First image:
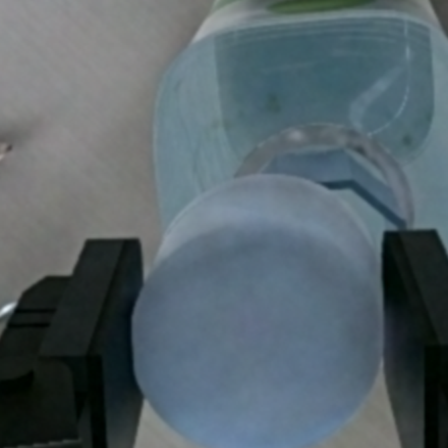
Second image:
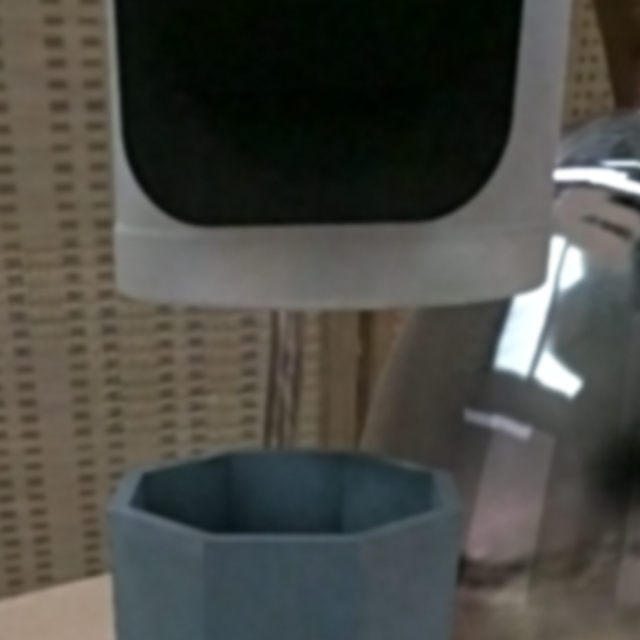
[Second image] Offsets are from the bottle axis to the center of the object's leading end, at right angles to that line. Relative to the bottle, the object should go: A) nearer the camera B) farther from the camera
A

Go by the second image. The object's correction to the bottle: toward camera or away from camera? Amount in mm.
Toward camera, 8.8 mm.

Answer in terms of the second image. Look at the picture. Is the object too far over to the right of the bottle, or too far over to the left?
right

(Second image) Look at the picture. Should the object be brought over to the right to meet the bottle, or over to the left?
left

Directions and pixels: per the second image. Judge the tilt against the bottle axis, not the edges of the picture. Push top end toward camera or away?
toward

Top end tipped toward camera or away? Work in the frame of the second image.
away

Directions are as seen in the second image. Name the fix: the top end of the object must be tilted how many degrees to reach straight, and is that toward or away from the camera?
2 degrees toward the camera
